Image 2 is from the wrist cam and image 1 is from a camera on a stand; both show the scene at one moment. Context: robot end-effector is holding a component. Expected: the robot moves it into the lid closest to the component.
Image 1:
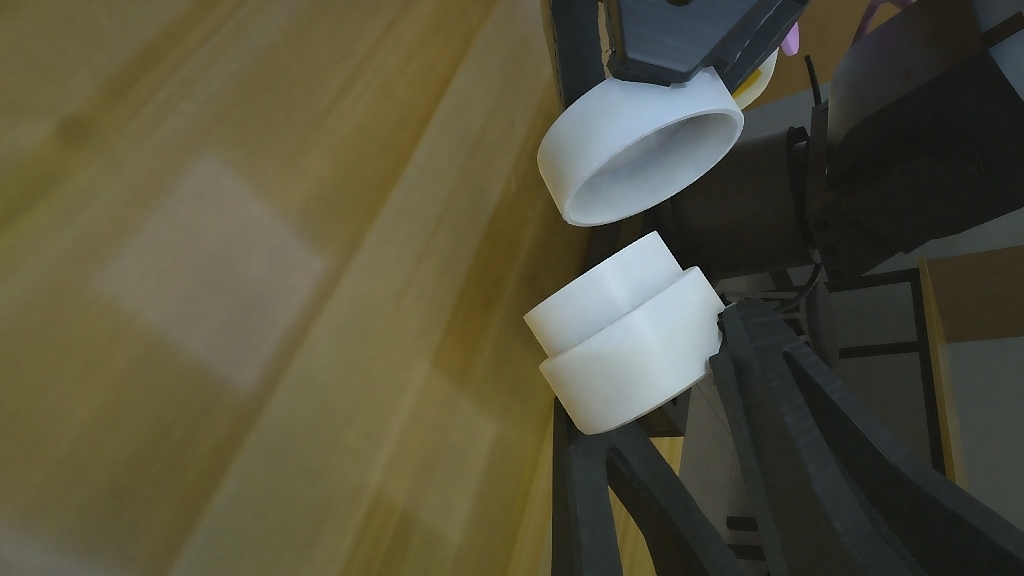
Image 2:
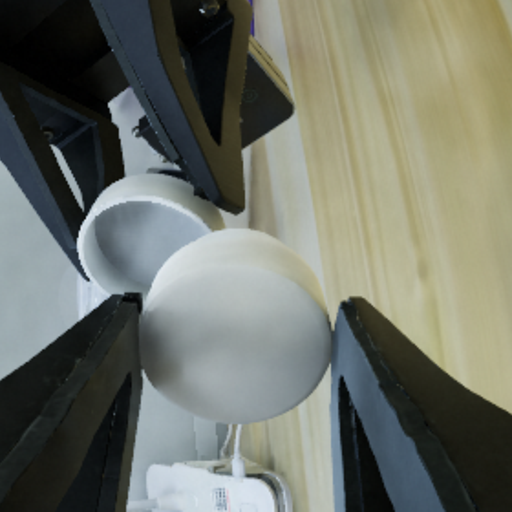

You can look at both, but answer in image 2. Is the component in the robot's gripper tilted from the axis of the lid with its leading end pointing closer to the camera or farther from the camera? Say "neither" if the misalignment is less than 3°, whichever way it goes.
Farther
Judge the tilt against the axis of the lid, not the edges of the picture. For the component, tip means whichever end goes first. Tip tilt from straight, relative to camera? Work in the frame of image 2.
14° away from the camera.
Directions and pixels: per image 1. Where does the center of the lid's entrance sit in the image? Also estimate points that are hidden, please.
(652, 173)
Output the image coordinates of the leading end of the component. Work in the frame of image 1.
(588, 274)
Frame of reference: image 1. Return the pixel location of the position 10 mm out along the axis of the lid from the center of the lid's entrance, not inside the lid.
(680, 223)
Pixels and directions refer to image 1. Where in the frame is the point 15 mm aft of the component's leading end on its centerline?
(634, 343)
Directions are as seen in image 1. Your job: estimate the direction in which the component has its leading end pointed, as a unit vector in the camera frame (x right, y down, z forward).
[-0.54, -0.84, 0.09]
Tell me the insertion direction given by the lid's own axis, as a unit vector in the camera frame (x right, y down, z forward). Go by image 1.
[-0.40, -0.87, 0.29]
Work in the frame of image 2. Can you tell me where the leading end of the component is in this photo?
(238, 292)
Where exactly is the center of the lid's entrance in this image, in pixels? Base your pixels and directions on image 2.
(149, 260)
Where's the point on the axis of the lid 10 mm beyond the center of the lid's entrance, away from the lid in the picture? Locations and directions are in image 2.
(139, 288)
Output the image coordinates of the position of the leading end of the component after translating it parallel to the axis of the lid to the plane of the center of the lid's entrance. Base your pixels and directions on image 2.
(240, 269)
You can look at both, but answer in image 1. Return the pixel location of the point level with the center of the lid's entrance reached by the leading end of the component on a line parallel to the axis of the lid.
(570, 237)
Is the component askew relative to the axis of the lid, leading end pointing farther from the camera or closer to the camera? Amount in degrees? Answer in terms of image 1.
13° closer
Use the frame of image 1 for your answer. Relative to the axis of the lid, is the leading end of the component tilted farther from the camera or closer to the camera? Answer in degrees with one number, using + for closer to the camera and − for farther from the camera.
13
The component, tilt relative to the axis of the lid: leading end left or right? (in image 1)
Left
